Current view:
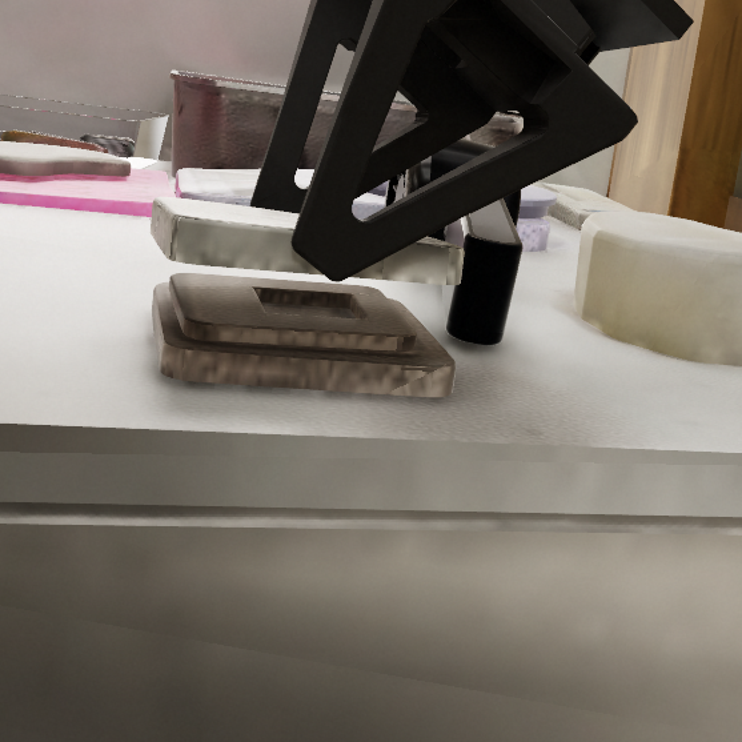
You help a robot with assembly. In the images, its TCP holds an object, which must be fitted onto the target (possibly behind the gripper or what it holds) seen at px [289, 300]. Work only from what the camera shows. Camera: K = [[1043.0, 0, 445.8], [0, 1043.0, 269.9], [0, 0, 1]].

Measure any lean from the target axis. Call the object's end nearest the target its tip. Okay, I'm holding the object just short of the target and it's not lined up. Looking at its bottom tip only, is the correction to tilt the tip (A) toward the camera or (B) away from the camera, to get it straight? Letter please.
B
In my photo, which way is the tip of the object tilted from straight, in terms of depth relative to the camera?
Toward the camera
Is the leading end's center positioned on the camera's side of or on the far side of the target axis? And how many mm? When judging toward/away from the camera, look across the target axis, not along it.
25.9 mm to the camera's side
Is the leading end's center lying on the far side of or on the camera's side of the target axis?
camera's side
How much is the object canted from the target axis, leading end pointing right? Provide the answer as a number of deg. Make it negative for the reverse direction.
1
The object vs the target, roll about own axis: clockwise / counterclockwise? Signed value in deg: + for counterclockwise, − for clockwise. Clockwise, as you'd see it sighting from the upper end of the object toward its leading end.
4
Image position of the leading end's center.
(305,256)
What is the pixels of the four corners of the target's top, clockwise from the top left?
(171,268), (378,285), (424,336), (174,319)
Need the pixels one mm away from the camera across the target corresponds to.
0.7
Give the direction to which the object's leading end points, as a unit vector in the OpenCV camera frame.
[-0.11, 0.99, 0.10]
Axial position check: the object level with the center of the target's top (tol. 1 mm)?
no
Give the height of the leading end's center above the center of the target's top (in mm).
18.3
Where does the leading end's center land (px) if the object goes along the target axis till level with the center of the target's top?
(297,322)
